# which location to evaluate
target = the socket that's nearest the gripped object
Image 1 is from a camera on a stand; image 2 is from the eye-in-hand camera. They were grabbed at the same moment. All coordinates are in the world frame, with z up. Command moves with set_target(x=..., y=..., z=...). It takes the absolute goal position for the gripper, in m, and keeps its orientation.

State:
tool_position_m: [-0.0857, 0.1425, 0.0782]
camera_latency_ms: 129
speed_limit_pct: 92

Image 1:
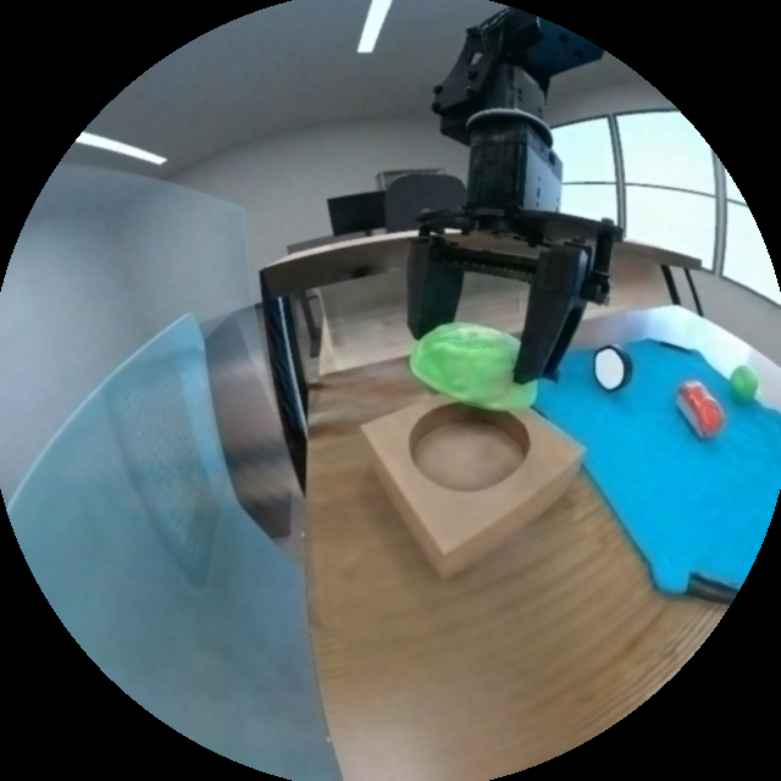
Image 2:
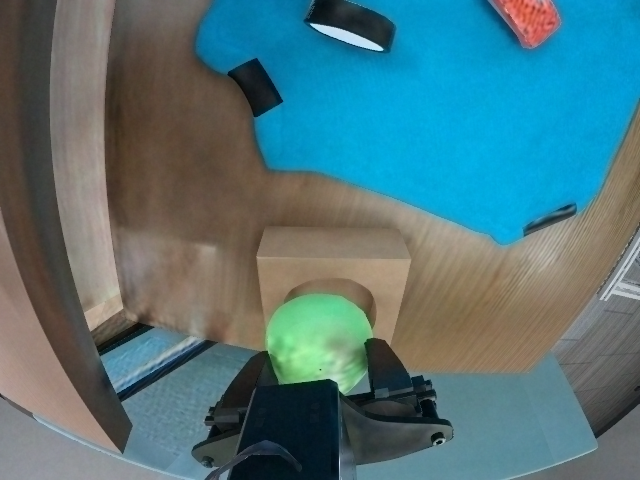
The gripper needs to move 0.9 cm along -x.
set_target(x=-0.0947, y=0.1425, z=0.0782)
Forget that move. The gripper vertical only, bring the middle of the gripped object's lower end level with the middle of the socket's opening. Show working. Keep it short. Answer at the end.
Now at [-0.0857, 0.1425, 0.0782]
Move by [0.0000, 0.0000, -0.0288]
x: -0.0857 + 0.0000 = -0.0857
y: 0.1425 + 0.0000 = 0.1425
z: 0.0782 - 0.0288 = 0.0494
Answer: set_target(x=-0.0857, y=0.1425, z=0.0494)
